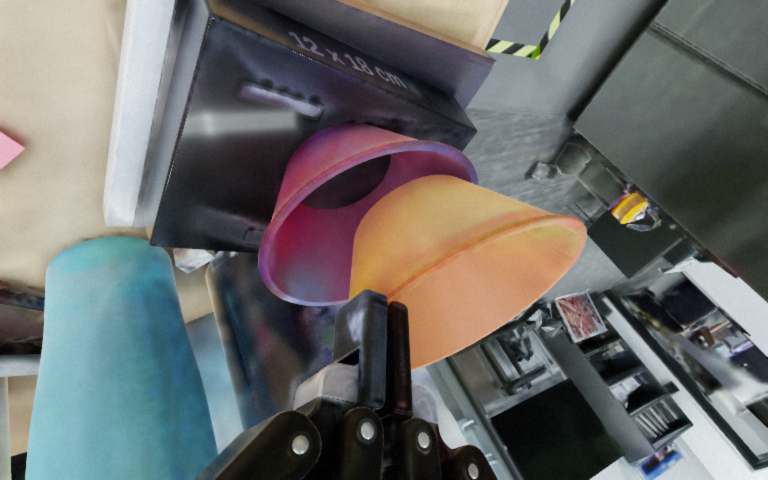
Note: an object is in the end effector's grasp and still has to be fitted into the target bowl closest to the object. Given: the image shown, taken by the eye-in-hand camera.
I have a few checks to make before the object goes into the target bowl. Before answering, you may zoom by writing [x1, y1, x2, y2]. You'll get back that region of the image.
[130, 0, 540, 410]
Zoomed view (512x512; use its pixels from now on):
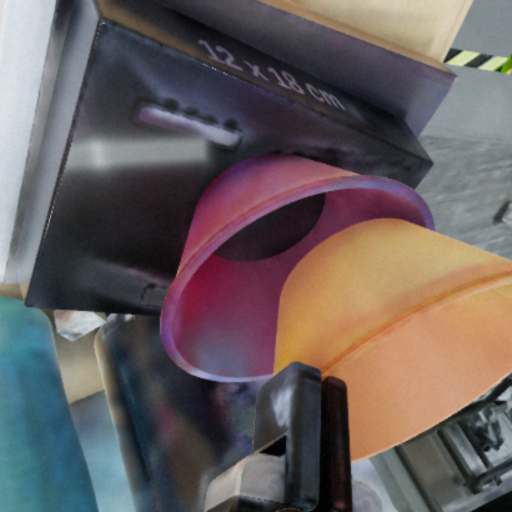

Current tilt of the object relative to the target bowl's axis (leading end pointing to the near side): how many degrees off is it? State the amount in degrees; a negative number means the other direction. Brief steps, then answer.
Leading end at (349, 273)
50 mm back along its center line: (412, 374)
If it were straight, that would be at (412, 373)
The difference has a component of 1.2 px to the far side
At about 0.96 px/mm, that's 1.2 / 0.96 = 1.2 mm
Its back end leans asin(1.2 / 50) = 1° that way, so its leading end points to the near side
Final answer: 1

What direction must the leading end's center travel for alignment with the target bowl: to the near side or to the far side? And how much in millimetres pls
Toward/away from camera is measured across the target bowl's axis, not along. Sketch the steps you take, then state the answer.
Leading end at (349, 273), target bowl at (308, 297)
Gap along the axis ≈ 1.1 mm
Pushed straight in, it lands at (348, 271)
Its miss has a component of 1.5 px to the near side
Scale that way ≈ 1.31 px/mm
Offset = 1.5 / 1.31 = 1.1 mm
Final answer: 1.1 mm to the far side

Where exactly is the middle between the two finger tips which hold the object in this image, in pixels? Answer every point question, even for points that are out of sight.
(302, 383)

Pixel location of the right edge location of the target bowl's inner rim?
(425, 228)

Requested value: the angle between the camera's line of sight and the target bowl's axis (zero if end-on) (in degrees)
57

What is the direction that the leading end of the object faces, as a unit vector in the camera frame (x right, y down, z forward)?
[-0.42, -0.75, 0.51]

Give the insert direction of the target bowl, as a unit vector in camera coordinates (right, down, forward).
[-0.42, -0.74, 0.53]

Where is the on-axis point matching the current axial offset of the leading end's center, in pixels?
(309, 299)
